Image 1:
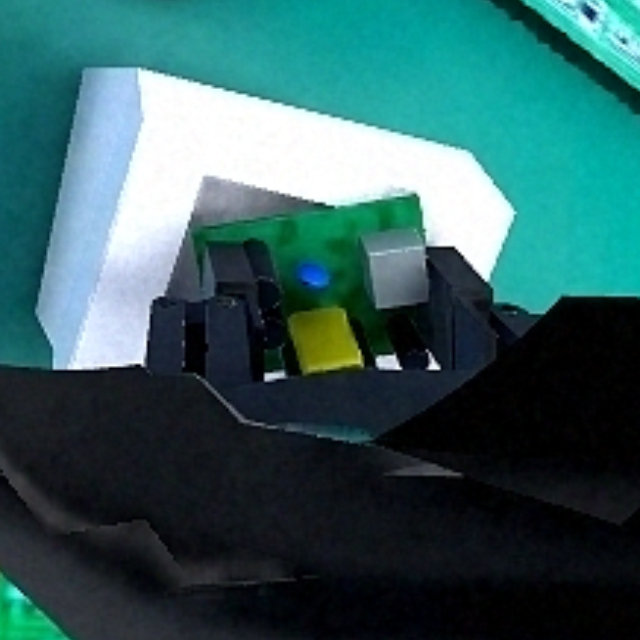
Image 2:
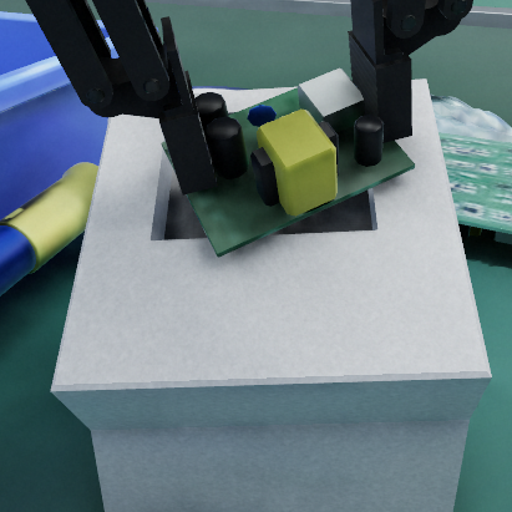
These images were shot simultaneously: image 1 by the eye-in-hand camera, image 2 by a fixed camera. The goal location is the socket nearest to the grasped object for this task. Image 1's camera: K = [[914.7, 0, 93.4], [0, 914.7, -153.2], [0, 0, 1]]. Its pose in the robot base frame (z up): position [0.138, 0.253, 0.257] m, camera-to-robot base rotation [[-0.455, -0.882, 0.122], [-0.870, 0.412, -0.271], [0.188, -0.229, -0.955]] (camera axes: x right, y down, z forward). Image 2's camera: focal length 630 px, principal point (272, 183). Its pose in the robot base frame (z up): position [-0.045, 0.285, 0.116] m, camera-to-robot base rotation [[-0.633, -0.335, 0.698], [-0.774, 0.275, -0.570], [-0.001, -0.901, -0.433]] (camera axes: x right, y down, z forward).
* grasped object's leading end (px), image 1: (315, 286)
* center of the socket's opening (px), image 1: (289, 277)
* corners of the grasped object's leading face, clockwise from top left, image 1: (190, 228), (418, 193), (437, 343), (216, 376)
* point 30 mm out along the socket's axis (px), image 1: (324, 385)
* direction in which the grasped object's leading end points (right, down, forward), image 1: [0.01, -0.18, 0.98]
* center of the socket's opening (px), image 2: (263, 168)
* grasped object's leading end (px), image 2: (283, 157)
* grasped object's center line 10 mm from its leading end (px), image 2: (279, 127)
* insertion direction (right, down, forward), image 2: [0.08, 0.61, 0.79]
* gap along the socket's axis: 3 mm
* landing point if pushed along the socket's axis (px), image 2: (284, 163)
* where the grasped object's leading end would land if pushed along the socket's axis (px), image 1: (312, 278)
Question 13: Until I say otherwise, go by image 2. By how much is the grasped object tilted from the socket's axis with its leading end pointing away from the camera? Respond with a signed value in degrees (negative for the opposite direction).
-1
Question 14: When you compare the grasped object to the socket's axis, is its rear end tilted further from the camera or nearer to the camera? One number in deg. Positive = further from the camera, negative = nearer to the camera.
1
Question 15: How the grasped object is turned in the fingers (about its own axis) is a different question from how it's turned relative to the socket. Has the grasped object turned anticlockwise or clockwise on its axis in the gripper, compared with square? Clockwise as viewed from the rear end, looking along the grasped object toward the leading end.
anticlockwise
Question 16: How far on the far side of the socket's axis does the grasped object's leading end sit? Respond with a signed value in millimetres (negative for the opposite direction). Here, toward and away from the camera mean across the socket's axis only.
0
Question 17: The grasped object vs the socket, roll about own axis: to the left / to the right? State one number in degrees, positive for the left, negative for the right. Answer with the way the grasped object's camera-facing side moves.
-25
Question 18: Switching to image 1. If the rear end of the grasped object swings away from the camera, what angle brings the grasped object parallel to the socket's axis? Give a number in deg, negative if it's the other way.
1
